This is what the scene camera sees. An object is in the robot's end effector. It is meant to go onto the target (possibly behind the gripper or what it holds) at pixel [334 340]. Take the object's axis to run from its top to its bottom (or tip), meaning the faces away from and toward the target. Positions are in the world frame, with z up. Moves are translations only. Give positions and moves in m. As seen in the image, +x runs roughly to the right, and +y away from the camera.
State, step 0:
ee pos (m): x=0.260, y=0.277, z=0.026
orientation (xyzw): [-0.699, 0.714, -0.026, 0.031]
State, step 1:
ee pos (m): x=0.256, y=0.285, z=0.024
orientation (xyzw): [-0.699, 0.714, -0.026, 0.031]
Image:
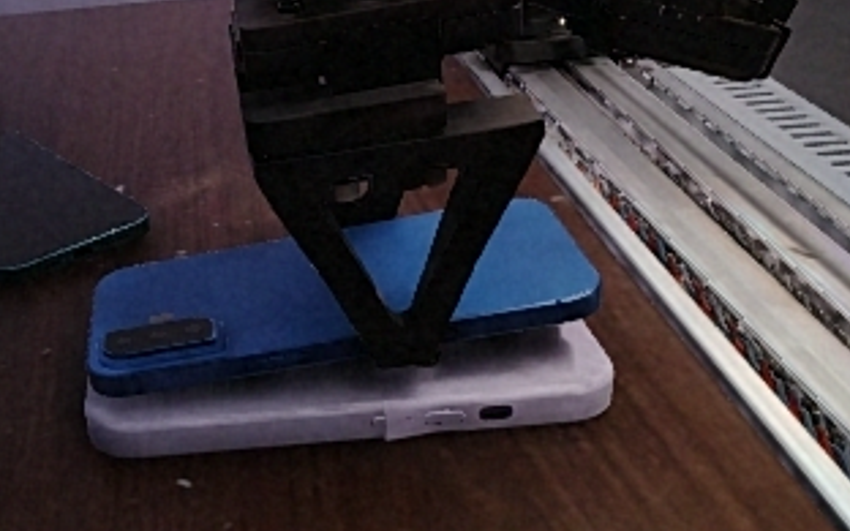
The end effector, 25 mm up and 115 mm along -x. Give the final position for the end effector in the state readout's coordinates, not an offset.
x=0.141, y=0.285, z=0.049
